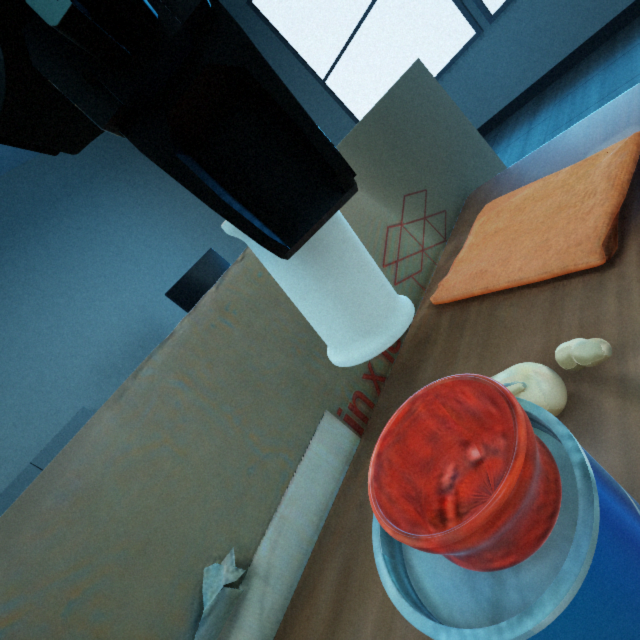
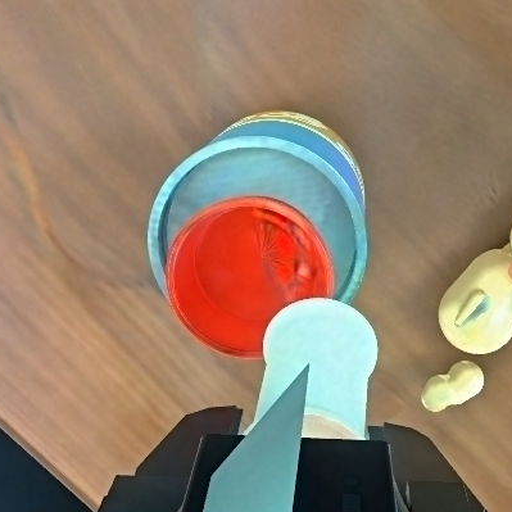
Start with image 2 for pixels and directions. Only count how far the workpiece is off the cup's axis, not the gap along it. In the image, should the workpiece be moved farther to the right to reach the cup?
No
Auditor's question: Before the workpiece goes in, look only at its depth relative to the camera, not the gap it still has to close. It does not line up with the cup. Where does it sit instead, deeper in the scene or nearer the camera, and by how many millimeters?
Deeper in the scene, 3.5 mm
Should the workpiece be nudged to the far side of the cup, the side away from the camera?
No
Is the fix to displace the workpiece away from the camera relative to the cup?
No
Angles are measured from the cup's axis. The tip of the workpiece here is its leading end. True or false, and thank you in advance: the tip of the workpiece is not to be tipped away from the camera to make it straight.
False
